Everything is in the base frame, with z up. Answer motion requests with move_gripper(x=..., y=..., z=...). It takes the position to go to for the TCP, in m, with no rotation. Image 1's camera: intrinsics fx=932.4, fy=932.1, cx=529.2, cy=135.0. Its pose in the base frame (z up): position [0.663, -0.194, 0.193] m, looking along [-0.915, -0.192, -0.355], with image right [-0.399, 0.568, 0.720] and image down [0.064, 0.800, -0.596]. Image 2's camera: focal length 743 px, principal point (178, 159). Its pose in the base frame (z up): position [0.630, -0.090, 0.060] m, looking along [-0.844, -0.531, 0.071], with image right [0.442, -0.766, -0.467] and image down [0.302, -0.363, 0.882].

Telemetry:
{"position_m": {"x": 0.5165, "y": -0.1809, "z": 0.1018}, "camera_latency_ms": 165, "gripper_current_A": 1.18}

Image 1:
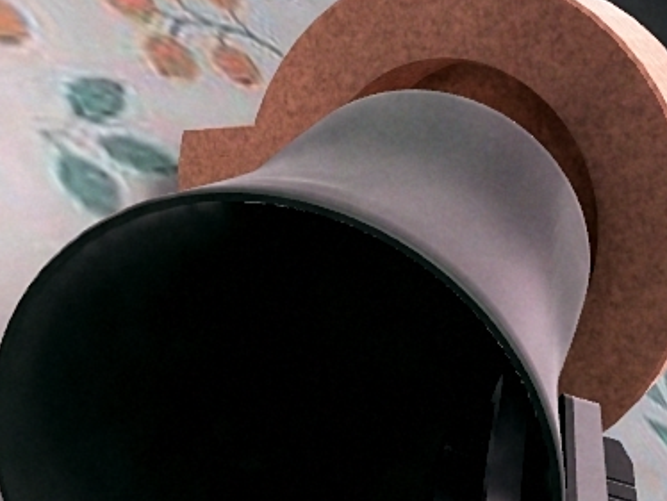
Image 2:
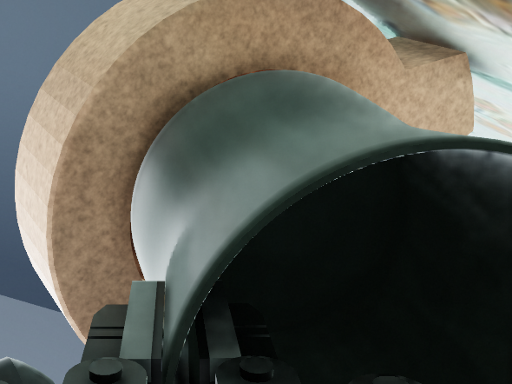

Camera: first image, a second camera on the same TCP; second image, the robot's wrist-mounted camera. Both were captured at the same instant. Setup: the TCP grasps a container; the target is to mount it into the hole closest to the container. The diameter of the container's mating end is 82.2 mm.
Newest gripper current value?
1.18 A

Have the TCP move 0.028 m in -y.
move_gripper(x=0.5165, y=-0.2089, z=0.1018)
